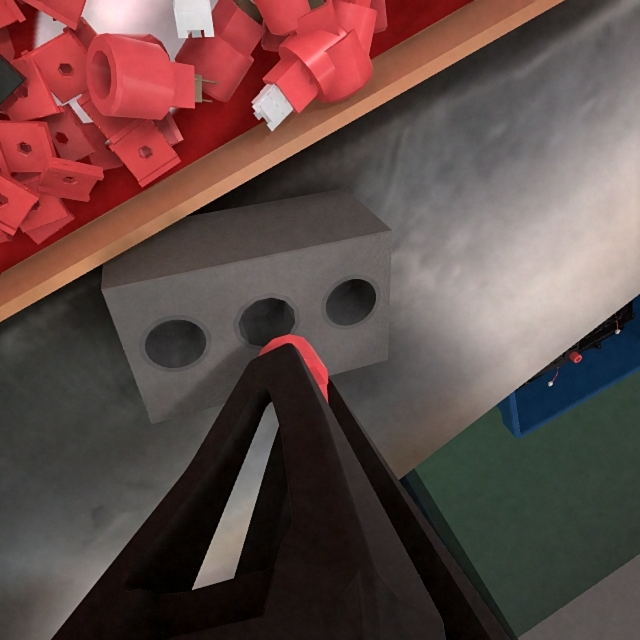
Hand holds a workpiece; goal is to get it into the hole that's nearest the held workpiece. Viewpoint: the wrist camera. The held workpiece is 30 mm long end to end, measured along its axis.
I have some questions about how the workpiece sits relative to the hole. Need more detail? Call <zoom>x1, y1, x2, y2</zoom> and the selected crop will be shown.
<zoom>180, 250, 340, 410</zoom>
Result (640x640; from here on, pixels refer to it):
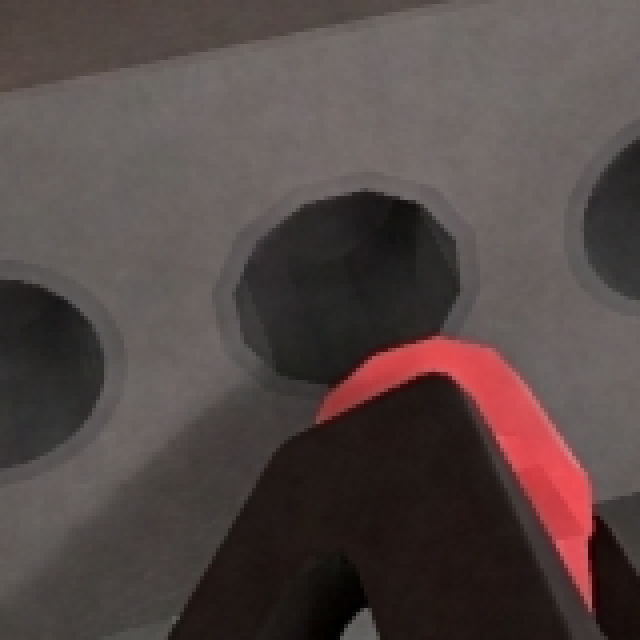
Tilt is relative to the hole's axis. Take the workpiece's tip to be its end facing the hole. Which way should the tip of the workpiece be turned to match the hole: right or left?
Right
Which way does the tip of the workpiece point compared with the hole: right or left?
Left
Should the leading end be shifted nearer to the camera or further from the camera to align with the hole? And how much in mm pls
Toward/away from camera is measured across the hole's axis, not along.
nearer, 4 mm
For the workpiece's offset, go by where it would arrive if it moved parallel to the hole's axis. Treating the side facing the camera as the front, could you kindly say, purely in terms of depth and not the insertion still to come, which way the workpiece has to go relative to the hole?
Toward the front
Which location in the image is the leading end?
(415, 433)
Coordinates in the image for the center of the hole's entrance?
(349, 291)
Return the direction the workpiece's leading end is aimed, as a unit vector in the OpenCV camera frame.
[-0.38, -0.48, 0.79]
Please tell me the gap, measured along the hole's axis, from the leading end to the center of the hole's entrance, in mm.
14 mm
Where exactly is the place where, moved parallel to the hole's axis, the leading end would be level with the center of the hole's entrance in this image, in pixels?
(369, 327)
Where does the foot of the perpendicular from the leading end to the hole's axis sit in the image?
(395, 396)
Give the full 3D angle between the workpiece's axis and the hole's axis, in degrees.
5°
